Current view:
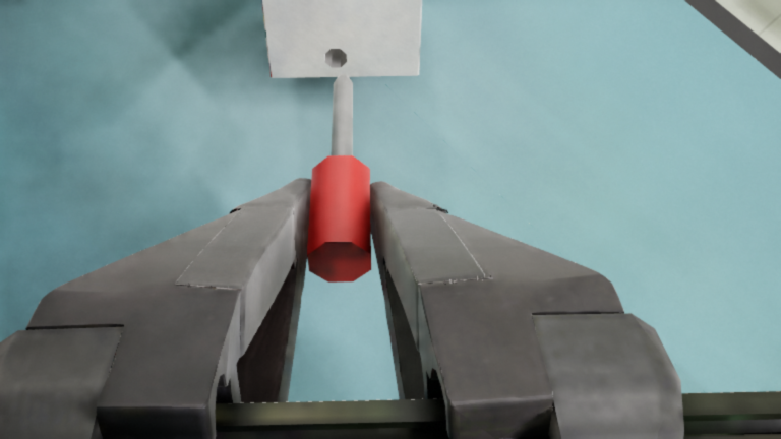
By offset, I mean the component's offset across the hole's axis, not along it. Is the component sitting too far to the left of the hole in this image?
No
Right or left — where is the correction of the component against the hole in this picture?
Left
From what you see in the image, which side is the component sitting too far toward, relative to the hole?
The right
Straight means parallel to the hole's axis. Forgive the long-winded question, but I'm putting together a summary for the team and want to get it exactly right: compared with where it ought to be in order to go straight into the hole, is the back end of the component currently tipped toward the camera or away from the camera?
Away
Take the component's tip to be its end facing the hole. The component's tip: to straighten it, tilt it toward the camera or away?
Away, by 3°.
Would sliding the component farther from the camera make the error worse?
No
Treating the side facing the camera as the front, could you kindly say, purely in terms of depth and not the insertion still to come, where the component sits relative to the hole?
In front of it
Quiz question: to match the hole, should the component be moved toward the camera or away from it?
Away from it
